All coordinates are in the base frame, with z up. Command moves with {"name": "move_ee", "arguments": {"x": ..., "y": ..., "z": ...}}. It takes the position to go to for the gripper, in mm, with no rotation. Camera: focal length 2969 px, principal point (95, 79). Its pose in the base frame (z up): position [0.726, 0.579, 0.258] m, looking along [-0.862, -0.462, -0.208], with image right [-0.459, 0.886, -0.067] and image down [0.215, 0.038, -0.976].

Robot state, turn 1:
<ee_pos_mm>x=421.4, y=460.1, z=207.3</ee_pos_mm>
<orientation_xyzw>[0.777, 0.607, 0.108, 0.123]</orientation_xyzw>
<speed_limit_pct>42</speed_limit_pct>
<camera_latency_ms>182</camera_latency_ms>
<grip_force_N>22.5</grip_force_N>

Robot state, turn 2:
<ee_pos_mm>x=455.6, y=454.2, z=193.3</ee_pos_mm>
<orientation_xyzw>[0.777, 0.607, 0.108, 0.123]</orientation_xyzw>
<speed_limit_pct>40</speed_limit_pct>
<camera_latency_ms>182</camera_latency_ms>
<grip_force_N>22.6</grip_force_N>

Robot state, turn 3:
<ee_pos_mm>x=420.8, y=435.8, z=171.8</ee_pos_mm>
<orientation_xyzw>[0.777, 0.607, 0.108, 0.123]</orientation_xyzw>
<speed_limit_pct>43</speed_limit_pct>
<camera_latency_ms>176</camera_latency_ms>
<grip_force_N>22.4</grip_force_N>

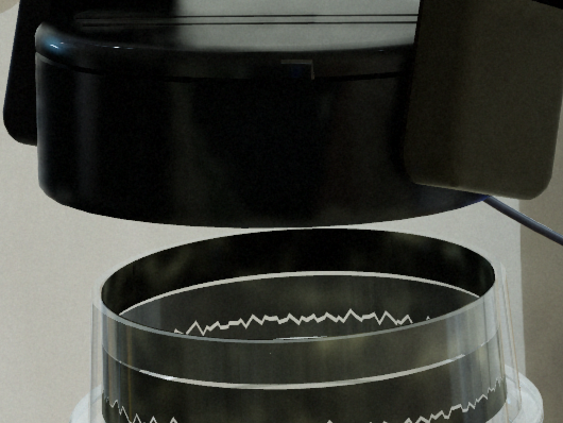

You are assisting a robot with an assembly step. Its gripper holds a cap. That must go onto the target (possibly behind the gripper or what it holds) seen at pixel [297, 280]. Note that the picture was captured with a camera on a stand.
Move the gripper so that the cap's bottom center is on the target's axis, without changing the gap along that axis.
{"name": "move_ee", "arguments": {"x": 424.2, "y": 440.1, "z": 171.8}}
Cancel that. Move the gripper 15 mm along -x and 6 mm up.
{"name": "move_ee", "arguments": {"x": 405.8, "y": 435.8, "z": 177.8}}
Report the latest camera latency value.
176 ms
